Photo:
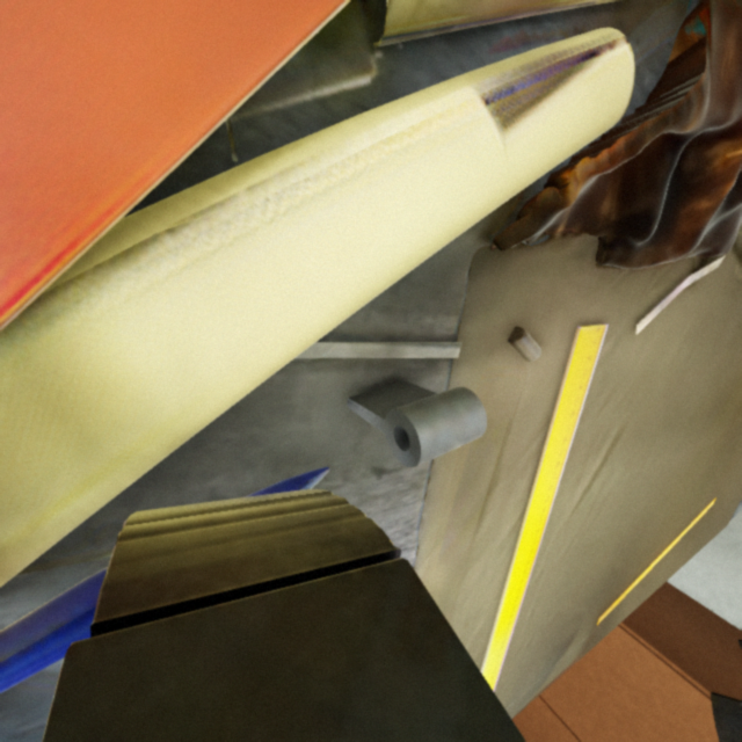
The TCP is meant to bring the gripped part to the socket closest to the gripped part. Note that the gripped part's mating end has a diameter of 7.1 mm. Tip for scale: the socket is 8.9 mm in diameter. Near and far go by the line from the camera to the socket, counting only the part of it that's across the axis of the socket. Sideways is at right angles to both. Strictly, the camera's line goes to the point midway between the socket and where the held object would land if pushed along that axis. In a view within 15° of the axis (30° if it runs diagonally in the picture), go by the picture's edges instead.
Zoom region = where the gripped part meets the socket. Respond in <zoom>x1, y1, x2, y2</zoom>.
<zoom>210, 350, 410, 550</zoom>
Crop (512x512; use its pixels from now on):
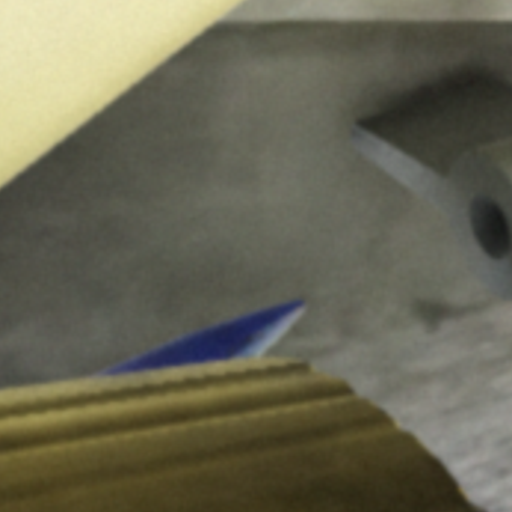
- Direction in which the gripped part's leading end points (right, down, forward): [0.52, -0.14, 0.84]
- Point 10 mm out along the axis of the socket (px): (425, 252)
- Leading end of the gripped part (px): (302, 304)
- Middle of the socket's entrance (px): (489, 226)
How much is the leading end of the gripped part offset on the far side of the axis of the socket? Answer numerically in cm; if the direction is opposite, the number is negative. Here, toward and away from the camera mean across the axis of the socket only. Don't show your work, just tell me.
0.02
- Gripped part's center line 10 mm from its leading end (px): (244, 338)
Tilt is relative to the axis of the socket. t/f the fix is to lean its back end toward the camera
false
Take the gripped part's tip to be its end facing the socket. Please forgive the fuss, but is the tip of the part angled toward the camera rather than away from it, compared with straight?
No
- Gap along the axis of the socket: 2.73 cm
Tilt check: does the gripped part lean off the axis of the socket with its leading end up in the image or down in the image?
Up
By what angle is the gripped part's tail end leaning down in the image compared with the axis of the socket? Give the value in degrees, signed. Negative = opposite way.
6
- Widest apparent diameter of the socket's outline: 70 px
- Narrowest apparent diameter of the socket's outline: 35 px
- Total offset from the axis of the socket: 0.04 cm
